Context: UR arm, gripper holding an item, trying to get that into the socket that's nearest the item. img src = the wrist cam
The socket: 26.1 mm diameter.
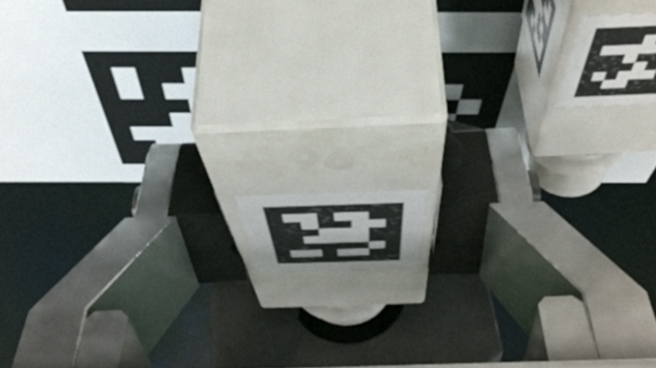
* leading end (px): (346, 282)
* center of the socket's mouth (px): (347, 289)
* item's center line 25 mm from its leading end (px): (341, 233)
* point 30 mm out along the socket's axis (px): (339, 218)
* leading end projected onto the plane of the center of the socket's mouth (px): (347, 289)
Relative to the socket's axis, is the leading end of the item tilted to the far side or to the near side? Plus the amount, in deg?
far side, 5 deg
